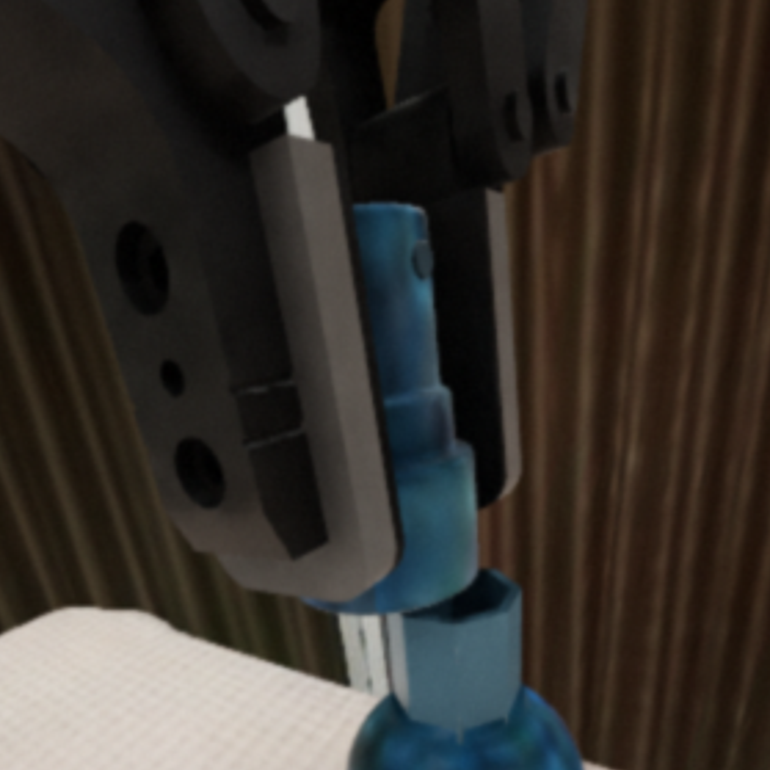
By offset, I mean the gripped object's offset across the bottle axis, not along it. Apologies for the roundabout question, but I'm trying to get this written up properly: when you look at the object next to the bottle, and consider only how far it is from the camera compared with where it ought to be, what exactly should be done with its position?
Move it farther from the camera

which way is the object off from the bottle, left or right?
left

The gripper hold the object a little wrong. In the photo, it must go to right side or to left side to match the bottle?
Right side

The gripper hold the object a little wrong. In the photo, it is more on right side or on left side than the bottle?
Left side
